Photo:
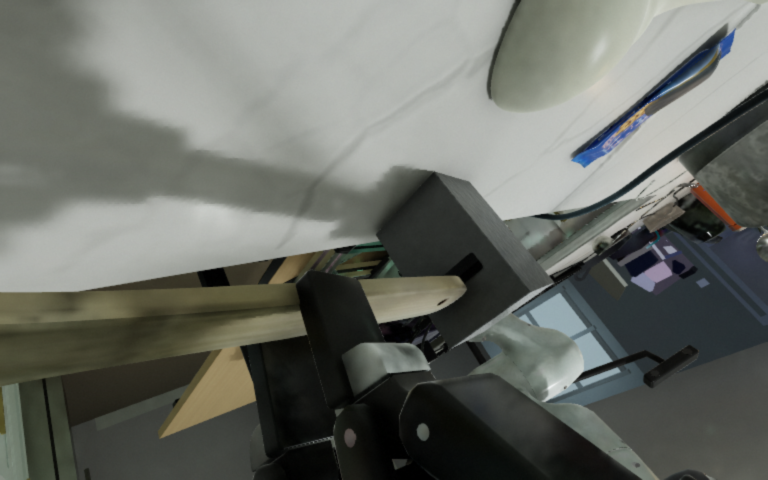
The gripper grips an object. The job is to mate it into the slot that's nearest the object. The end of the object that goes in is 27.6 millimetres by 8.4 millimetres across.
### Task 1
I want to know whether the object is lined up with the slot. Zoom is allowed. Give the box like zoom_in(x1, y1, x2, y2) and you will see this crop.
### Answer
zoom_in(340, 180, 540, 380)
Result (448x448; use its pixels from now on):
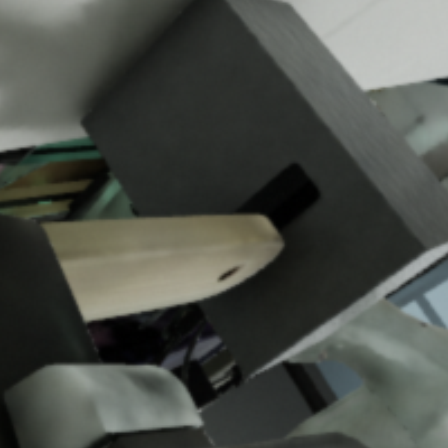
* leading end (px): x=254, y=255
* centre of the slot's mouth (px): x=265, y=213
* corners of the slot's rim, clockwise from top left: x=213, y=229, x=295, y=159, x=323, y=195, x=237, y=264
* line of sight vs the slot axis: 27°
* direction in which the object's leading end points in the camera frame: [0.56, 0.09, 0.82]
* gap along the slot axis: 2.5 mm
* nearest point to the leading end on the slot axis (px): x=261, y=214
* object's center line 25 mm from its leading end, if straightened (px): x=205, y=268
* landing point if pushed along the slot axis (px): x=258, y=254

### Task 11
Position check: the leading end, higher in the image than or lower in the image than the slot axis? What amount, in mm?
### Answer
lower, 10.0 mm

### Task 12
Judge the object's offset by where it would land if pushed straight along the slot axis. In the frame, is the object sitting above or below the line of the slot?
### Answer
Below

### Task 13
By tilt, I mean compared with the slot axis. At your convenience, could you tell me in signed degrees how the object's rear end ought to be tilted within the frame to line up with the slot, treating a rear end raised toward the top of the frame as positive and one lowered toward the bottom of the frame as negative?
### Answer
-4°

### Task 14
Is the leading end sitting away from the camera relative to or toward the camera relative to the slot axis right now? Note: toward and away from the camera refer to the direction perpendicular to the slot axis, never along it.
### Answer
away

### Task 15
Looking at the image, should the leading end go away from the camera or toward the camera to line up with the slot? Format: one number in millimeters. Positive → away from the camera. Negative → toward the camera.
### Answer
-5.1

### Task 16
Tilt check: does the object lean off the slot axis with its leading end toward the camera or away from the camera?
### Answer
away
